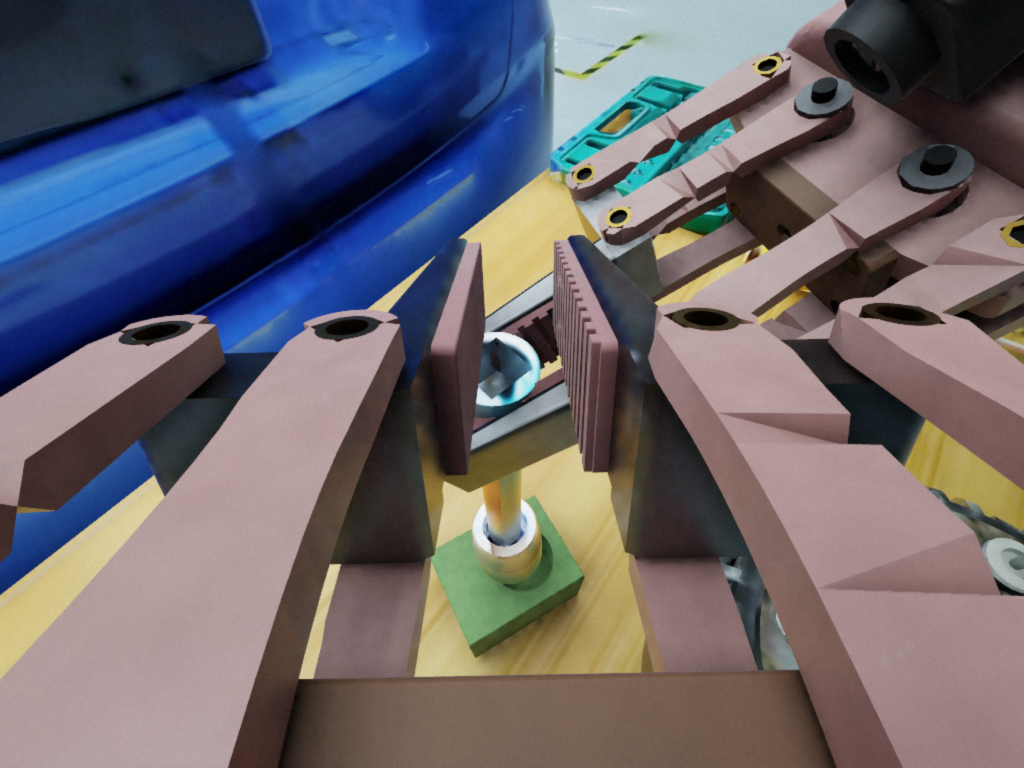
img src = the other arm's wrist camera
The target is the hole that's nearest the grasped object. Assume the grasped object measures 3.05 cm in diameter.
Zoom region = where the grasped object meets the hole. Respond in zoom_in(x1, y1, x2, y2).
zoom_in(410, 440, 610, 640)
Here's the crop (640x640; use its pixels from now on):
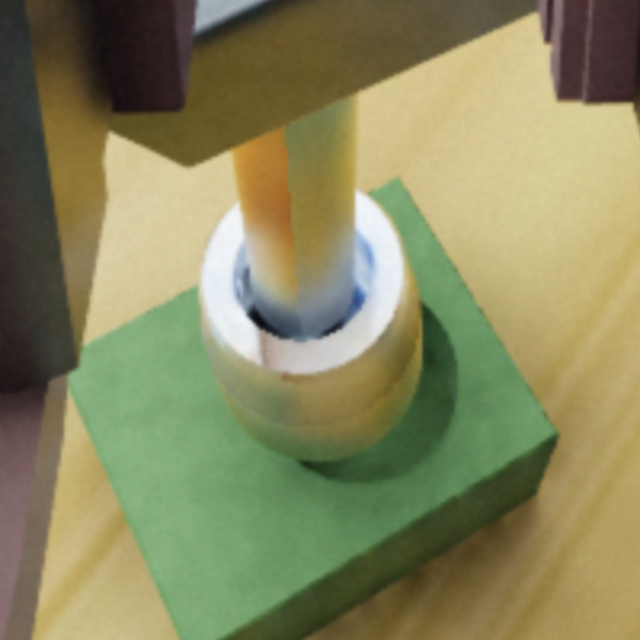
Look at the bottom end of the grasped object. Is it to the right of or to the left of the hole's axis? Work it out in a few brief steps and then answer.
Lower end at (319, 355), hole at (357, 376)
Gap along the axis ≈ 16.2 mm
Pushed straight in, it lands at (321, 387)
Its miss has a component of 36.8 px to the left
Scale that way ≈ 6.33 px/mm
Offset = 36.8 / 6.33 = 5.8 mm
Final answer: left
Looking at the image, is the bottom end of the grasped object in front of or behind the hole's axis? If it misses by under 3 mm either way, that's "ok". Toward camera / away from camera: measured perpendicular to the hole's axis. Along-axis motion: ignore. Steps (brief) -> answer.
Lower end at (319, 355), hole at (357, 376)
Gap along the axis ≈ 16.2 mm
Pushed straight in, it lands at (321, 387)
Its miss has a component of 9.9 px toward the viewer
Scale that way ≈ 6.47 px/mm
Offset = 9.9 / 6.47 = 1.5 mm
Final answer: ok
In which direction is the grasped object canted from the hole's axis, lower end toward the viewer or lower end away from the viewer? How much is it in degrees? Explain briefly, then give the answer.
Lower end at (319, 355)
50 mm back along its center line: (294, 232)
If it were straight, that would be at (311, 227)
The difference has a component of 3.7 px toward the viewer
At about 7.84 px/mm, that's 3.7 / 7.84 = 0.5 mm
Its tail end leans asin(0.5 / 50) = 1° that way, so its lower end points away from the viewer
Final answer: away, 1°
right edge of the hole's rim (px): (458, 373)
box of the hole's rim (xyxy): [257, 277, 457, 483]
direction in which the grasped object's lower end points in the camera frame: [0.06, 0.58, 0.81]
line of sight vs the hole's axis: 17°
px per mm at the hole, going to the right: 6.3
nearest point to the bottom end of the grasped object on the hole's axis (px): (357, 343)
